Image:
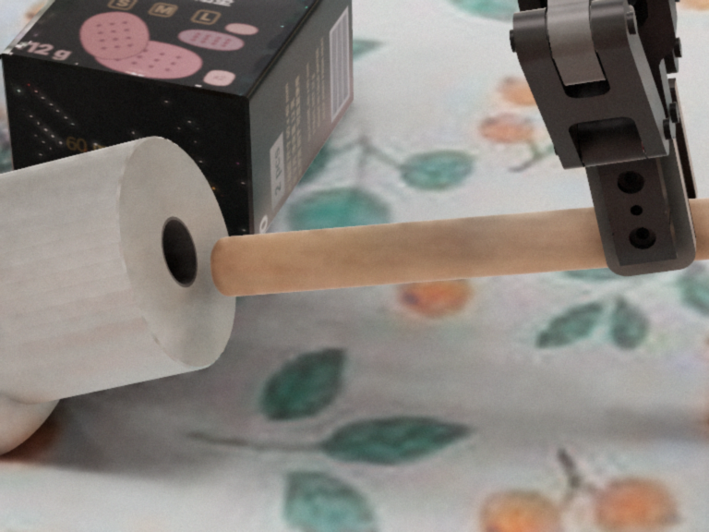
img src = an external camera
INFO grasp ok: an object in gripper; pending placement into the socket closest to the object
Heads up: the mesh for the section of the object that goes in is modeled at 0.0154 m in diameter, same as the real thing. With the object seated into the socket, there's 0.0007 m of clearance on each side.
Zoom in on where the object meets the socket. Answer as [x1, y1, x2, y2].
[80, 100, 390, 410]
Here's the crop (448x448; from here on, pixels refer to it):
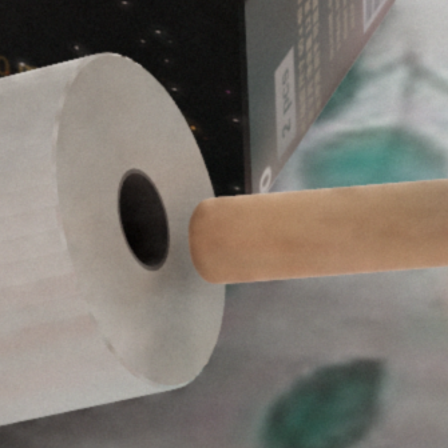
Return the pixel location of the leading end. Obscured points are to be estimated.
(190, 243)
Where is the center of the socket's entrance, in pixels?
(143, 219)
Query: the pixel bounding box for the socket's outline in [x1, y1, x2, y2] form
[119, 173, 167, 266]
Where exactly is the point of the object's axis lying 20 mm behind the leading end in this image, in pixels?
(300, 234)
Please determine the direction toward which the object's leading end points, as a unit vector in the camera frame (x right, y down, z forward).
[-0.98, 0.08, 0.19]
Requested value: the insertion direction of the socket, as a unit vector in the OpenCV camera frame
[-0.89, 0.20, 0.40]
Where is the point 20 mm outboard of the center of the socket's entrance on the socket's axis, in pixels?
(243, 196)
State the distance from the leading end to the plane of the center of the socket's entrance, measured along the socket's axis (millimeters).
3.4
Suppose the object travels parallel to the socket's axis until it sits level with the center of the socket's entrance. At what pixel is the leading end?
(173, 246)
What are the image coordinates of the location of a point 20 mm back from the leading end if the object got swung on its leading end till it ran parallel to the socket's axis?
(289, 220)
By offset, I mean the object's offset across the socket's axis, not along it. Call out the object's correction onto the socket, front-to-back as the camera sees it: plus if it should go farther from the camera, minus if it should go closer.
-8.9 mm
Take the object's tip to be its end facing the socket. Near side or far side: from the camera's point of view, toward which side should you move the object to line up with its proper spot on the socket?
Near side
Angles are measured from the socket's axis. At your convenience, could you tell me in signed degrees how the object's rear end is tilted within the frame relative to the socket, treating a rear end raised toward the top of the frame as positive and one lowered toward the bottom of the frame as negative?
-8.0°
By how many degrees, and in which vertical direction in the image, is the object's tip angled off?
8.0° up
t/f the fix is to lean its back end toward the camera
true
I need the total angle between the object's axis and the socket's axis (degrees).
14.8
